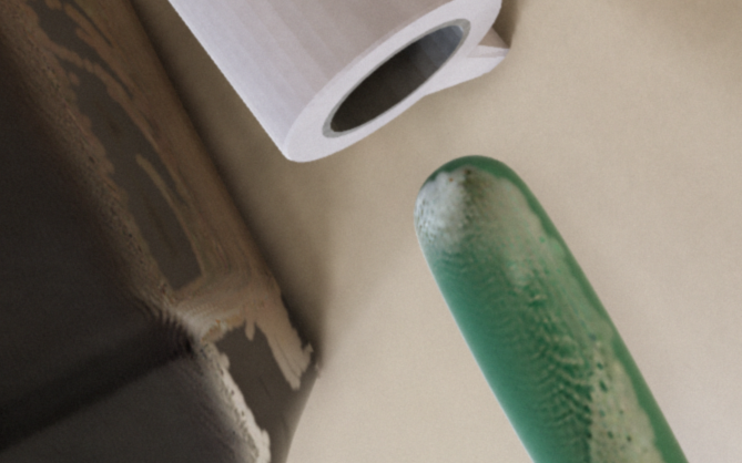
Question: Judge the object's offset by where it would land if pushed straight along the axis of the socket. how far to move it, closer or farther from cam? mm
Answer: closer, 15.2 mm
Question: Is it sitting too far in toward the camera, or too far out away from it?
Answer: Too far out away from it
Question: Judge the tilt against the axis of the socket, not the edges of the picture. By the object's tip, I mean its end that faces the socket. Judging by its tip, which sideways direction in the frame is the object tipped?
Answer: Right
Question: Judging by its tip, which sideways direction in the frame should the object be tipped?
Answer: Left
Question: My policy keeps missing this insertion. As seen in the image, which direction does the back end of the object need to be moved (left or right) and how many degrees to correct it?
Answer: Right, 7.6 degrees
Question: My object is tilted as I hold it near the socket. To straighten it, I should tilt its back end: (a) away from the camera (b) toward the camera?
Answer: a
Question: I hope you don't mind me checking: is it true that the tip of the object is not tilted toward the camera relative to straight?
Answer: Yes
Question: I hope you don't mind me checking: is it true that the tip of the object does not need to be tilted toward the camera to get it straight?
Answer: No
